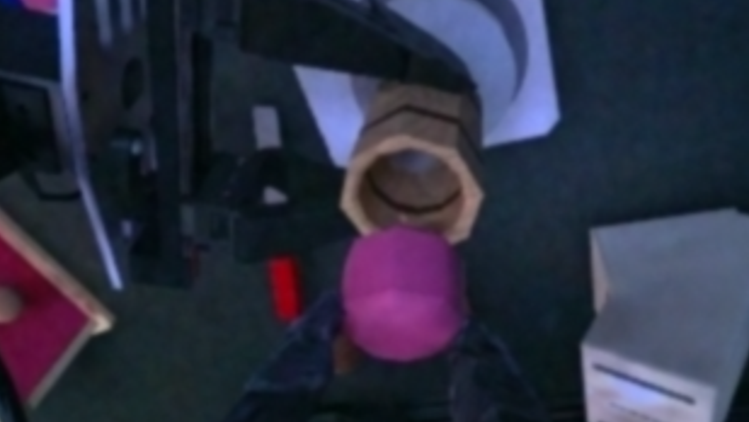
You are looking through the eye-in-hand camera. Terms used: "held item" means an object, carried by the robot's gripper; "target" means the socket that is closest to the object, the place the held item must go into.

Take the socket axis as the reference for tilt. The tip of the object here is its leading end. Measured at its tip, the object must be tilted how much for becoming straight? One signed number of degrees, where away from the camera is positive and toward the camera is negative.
+15°

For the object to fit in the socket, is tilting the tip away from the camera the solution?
Yes

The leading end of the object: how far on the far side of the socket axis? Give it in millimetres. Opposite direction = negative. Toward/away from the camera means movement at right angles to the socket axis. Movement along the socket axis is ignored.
-9.8

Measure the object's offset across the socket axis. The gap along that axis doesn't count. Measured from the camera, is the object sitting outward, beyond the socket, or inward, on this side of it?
Inward
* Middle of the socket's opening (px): (411, 200)
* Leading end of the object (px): (405, 248)
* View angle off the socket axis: 34 deg
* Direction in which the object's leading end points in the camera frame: [0.01, -0.78, 0.63]
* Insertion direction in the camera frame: [0.05, -0.58, 0.81]
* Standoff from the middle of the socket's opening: 36.4 mm
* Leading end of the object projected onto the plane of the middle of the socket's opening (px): (419, 173)
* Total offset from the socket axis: 9.9 mm
